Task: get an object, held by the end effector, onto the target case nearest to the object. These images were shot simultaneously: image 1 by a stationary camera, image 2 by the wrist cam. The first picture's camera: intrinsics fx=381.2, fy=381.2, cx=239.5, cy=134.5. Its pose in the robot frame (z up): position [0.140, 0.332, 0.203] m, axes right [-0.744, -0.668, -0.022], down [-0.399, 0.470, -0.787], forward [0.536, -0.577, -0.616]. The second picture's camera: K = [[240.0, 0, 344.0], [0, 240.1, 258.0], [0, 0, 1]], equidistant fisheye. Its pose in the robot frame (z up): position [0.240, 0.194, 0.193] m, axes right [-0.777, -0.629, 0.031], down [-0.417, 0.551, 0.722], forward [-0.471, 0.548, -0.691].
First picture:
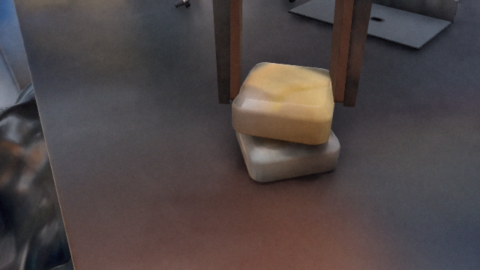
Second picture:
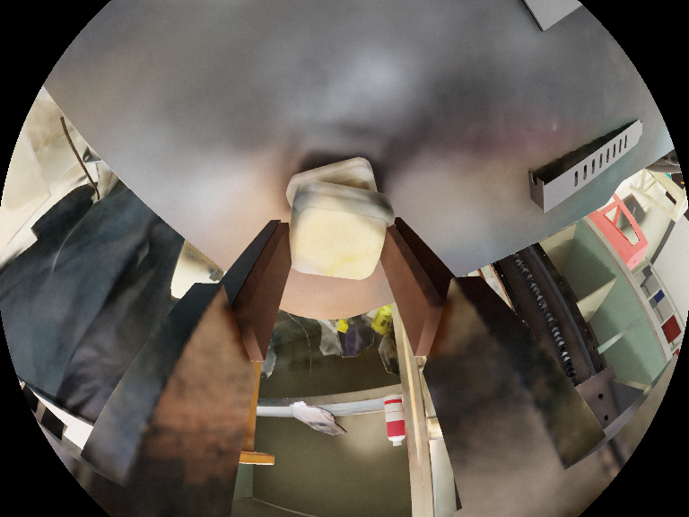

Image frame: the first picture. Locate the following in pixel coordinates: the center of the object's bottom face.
(285, 114)

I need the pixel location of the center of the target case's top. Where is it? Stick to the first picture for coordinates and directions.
(285, 121)

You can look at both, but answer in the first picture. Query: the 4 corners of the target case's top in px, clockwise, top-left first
(238, 104), (309, 95), (339, 139), (256, 152)

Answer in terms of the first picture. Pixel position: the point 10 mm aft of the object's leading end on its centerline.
(287, 90)

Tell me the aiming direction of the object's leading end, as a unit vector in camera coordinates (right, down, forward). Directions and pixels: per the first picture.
[0.01, 0.81, 0.58]

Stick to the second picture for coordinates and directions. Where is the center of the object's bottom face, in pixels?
(337, 224)

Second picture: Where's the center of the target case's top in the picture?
(337, 217)

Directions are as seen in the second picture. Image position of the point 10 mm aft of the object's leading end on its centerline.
(337, 241)

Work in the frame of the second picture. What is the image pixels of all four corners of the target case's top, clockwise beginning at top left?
(286, 195), (368, 174), (382, 238), (314, 252)

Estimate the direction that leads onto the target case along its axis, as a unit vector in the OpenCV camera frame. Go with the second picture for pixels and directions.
[-0.03, -0.72, 0.69]

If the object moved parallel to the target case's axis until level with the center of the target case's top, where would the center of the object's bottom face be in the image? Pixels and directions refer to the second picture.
(337, 219)

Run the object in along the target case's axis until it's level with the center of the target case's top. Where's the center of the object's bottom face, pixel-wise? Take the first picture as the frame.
(285, 122)

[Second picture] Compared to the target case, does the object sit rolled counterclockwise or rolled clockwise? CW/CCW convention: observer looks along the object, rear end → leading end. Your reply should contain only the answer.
Clockwise

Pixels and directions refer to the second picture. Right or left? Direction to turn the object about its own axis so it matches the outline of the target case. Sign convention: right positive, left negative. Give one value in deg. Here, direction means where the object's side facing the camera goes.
-27.4

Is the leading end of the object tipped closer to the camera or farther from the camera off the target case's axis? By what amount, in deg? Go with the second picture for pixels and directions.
2.5° farther

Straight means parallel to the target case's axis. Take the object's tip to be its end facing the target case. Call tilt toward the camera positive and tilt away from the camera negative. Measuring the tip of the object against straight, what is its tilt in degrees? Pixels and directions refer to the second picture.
-2.5°

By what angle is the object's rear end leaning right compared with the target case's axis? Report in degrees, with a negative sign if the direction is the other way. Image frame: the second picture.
+0.5

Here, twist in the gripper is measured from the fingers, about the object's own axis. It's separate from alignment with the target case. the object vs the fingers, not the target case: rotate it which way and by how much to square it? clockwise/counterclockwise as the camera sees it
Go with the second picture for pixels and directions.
counterclockwise, 11.9°

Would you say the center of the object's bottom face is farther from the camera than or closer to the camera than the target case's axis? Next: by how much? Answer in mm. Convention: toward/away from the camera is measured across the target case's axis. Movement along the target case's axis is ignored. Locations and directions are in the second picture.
0.6 mm farther

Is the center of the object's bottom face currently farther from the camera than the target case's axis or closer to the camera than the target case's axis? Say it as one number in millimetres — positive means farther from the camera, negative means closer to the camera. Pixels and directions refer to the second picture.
+0.6

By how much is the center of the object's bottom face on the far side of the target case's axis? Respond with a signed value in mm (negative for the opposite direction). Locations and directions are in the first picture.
-0.6

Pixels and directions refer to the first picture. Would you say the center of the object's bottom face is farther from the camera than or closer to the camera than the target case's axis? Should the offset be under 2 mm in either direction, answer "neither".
neither
